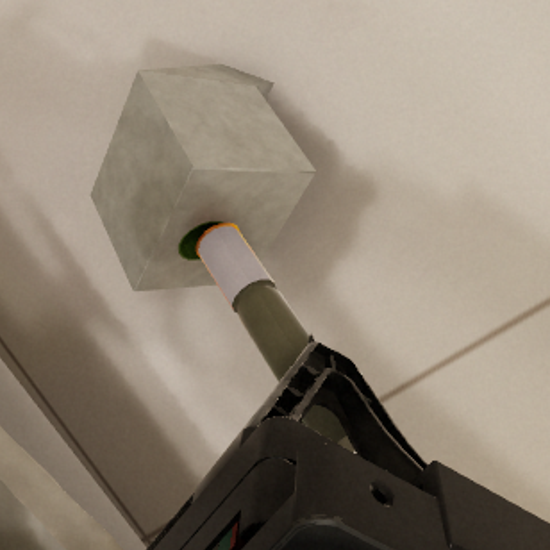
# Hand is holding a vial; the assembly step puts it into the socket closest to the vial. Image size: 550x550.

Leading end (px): (217, 241)
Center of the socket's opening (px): (204, 240)
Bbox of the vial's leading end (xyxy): [195, 222, 239, 259]
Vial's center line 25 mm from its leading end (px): (253, 295)
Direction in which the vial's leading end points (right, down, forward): [-0.48, -0.65, 0.59]
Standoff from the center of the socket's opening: 3.9 mm
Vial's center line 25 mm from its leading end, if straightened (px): (250, 300)
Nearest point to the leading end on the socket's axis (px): (209, 249)
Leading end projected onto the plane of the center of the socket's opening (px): (213, 232)

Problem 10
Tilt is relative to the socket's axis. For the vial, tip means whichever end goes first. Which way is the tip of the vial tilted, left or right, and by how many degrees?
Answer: Left, 3 degrees

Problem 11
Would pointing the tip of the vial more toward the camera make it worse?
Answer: No

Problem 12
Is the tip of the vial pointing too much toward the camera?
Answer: No

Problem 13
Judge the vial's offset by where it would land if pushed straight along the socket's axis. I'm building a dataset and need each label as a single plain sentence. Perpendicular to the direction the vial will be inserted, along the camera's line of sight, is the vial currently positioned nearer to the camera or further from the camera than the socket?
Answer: It is positioned nearer to the camera.

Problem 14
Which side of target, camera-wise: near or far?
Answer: Near.
